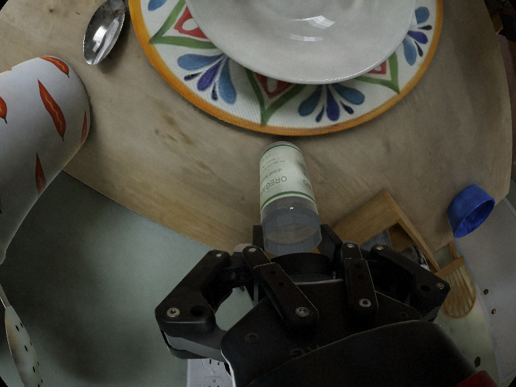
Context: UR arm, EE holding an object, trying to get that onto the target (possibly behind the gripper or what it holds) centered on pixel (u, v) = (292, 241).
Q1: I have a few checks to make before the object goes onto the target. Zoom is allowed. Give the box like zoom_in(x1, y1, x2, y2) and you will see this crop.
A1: zoom_in(230, 190, 350, 310)
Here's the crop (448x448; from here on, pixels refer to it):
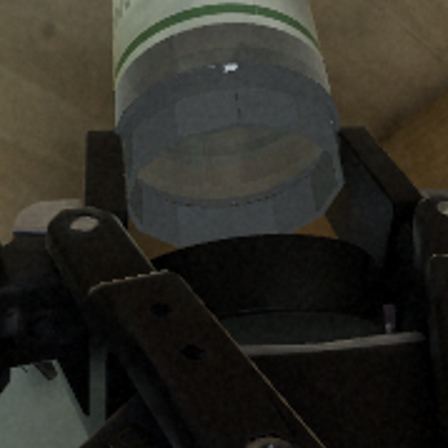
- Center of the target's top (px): (234, 194)
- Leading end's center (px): (246, 290)
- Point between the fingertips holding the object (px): (223, 167)
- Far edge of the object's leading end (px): (251, 332)
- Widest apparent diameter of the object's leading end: 266 px
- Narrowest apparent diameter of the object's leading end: 97 px
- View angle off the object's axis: 69°
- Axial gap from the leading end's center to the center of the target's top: 18.4 mm
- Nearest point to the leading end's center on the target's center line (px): (245, 276)
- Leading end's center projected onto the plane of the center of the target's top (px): (235, 210)
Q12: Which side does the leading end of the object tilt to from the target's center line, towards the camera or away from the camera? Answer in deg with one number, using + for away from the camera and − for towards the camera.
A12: -5
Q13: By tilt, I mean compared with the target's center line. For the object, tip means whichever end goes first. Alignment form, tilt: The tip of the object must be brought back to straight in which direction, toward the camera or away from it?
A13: The tip must be brought back 5° away from the camera.
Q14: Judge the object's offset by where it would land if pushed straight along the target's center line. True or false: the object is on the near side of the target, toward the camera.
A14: False
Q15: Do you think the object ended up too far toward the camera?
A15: No
